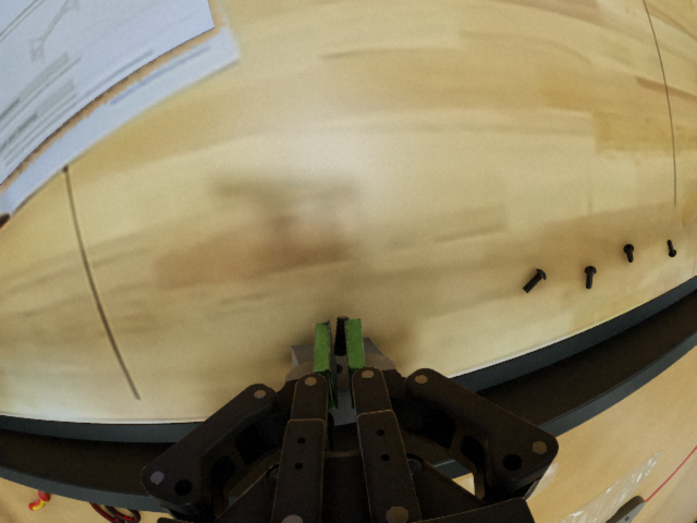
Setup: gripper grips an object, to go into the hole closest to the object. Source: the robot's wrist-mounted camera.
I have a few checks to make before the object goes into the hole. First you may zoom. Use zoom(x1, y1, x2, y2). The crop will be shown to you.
zoom(260, 300, 400, 440)
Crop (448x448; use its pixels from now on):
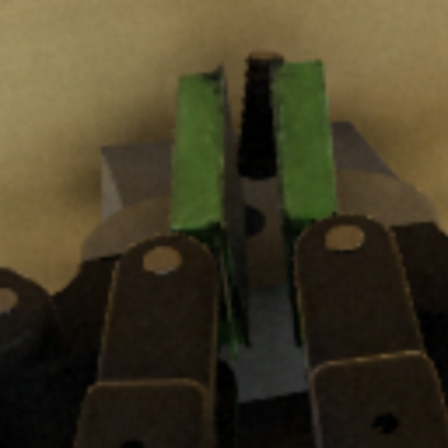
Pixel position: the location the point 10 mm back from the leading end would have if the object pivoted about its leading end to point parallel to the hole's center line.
(257, 117)
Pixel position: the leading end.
(255, 173)
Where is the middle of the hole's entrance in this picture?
(227, 220)
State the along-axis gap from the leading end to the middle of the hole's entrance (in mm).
13.6
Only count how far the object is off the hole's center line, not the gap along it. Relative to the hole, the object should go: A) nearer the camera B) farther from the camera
B
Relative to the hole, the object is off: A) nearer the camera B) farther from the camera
A
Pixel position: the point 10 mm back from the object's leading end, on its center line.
(260, 113)
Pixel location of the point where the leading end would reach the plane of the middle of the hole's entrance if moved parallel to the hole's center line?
(252, 245)
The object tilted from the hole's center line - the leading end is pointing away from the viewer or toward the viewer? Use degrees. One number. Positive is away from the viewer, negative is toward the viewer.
-7
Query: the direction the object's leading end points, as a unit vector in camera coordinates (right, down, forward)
[-0.08, 0.99, 0.11]
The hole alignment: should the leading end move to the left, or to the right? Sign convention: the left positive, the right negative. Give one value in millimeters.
4.2
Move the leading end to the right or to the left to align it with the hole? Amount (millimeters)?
4.2 mm left
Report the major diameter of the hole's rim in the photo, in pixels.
75
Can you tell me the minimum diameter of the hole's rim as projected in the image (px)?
40
